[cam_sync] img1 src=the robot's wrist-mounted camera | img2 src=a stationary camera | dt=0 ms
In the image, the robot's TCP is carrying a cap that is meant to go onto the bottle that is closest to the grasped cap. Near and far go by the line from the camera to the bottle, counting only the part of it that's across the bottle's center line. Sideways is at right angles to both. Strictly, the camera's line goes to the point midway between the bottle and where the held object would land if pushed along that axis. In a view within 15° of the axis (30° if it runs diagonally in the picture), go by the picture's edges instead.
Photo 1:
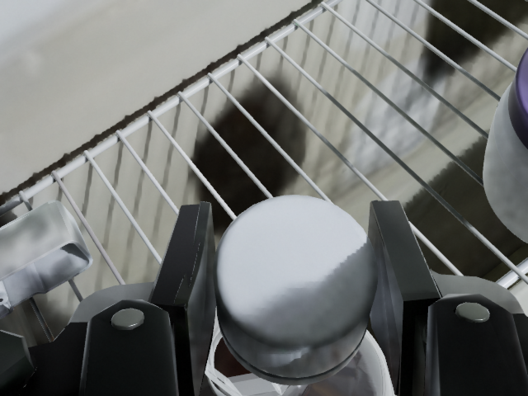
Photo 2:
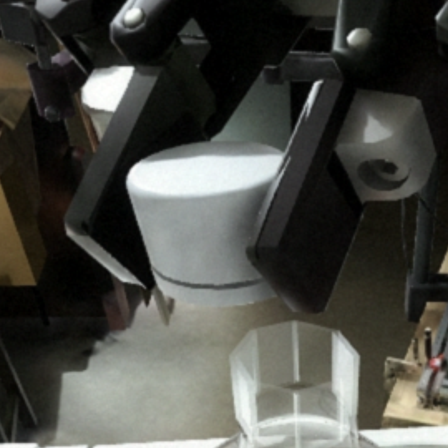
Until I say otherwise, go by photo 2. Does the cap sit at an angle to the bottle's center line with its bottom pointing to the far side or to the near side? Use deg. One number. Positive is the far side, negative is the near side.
-3
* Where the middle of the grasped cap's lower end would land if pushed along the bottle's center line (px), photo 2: (242, 331)
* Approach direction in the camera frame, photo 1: [0.17, 0.51, 0.84]
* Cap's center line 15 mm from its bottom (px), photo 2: (220, 195)

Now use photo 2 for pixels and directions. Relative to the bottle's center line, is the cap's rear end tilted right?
No

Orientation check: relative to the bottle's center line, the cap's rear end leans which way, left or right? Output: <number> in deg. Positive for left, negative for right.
+6
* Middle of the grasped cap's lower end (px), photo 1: (292, 308)
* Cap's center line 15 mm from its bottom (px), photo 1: (291, 278)

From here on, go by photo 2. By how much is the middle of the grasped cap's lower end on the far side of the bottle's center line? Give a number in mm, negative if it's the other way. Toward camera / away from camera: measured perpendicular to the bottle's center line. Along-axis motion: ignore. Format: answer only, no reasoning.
+9.2

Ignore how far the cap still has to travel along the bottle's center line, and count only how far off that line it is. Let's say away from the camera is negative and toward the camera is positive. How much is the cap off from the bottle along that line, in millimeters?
-9.2 mm
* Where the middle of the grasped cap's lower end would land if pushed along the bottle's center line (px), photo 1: (301, 332)
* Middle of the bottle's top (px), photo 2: (295, 354)
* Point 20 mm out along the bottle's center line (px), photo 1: (222, 294)
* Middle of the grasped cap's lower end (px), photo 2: (236, 268)
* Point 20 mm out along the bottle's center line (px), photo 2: (292, 269)
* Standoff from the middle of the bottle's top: 15.2 mm
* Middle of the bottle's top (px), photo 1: (241, 327)
